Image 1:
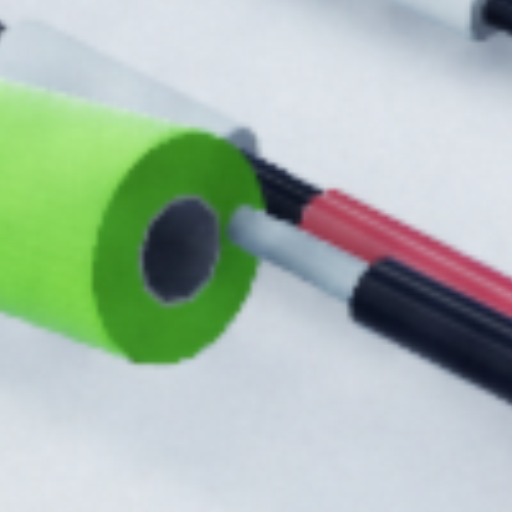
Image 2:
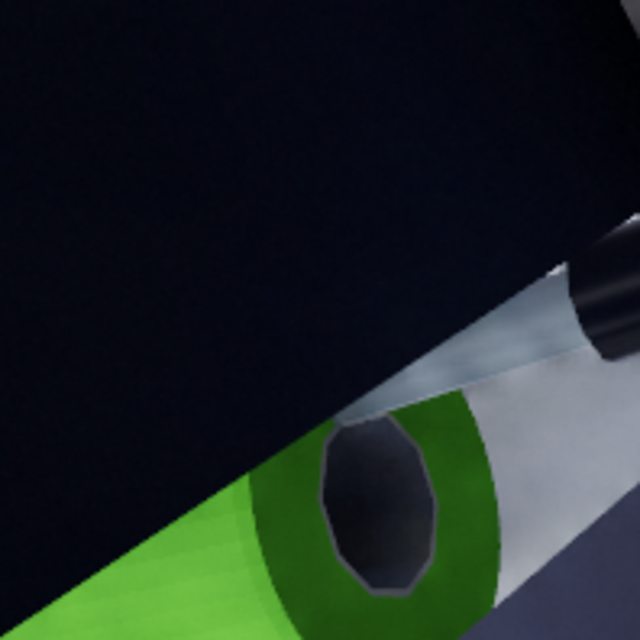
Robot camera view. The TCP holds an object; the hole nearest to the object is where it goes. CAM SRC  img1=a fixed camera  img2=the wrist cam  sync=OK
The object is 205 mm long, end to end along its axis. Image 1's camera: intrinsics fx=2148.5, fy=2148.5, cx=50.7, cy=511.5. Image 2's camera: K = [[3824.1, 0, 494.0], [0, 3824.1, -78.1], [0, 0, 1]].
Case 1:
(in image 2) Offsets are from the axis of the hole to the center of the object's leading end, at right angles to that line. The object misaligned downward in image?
No
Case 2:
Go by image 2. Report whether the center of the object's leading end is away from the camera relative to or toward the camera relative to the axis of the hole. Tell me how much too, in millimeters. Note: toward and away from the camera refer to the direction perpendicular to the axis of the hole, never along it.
1.8 mm toward
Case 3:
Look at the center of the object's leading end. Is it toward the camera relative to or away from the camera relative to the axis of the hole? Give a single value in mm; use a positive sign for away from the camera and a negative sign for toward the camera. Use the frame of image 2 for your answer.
-1.8
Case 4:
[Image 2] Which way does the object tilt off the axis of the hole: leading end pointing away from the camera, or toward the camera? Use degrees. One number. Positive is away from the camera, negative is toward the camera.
-9
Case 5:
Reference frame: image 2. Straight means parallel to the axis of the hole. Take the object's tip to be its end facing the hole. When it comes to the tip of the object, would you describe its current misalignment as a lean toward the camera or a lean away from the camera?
Toward
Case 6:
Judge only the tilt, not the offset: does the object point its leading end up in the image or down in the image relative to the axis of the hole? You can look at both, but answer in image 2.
down
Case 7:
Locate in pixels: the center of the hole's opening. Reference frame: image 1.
(181, 250)
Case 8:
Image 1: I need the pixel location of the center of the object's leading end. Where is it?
(240, 224)
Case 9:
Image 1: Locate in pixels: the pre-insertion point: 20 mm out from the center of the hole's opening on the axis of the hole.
(460, 338)
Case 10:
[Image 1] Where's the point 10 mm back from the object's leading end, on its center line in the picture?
(374, 292)
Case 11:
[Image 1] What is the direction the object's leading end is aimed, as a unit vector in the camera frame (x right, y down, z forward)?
[-0.67, -0.45, 0.59]
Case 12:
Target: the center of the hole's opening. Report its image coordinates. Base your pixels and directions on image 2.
(379, 501)
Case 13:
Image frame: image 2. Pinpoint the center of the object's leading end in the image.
(334, 390)
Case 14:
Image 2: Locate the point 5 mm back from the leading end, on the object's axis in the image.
(464, 346)
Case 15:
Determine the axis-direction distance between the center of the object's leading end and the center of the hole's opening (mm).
0.5
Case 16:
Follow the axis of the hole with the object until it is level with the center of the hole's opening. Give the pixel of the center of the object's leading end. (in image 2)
(321, 393)
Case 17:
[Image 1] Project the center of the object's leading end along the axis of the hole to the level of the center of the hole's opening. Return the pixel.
(234, 222)
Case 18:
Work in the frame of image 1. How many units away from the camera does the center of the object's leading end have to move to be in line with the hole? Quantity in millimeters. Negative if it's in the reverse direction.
-3.5
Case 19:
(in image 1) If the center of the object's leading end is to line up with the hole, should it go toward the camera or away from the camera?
toward
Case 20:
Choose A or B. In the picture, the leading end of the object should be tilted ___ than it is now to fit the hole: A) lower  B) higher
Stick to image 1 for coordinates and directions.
A
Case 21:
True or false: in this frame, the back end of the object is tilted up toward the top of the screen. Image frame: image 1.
False
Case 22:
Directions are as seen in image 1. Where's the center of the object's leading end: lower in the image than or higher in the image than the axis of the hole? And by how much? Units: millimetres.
2.4 mm higher
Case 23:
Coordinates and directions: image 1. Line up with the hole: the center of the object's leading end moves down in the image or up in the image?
down
